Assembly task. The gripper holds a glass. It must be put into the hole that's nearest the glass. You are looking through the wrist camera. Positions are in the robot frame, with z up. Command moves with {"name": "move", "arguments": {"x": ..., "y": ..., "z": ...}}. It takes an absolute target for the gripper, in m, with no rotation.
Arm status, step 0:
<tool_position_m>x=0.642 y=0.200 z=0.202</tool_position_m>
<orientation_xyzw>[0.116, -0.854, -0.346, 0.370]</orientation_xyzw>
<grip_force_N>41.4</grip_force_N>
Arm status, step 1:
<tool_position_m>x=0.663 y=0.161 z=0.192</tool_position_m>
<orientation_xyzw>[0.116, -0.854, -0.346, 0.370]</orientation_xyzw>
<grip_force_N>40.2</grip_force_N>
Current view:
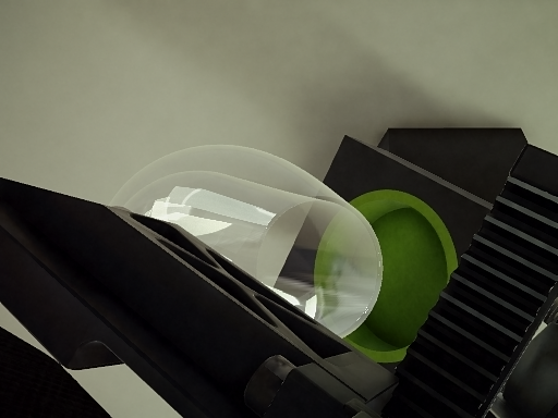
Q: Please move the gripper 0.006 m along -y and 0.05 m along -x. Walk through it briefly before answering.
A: Now at x=0.663 y=0.161 z=0.192
Move by x=-0.050 y=-0.006 z=0.000
x: 0.663 - 0.050 = 0.613
y: 0.161 - 0.006 = 0.155
z: 0.192 + 0.000 = 0.192
=> {"name": "move", "arguments": {"x": 0.613, "y": 0.155, "z": 0.192}}
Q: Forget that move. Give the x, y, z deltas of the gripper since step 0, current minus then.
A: x=0.021 y=-0.039 z=-0.010
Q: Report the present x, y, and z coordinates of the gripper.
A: x=0.663 y=0.161 z=0.192
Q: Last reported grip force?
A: 40.2 N
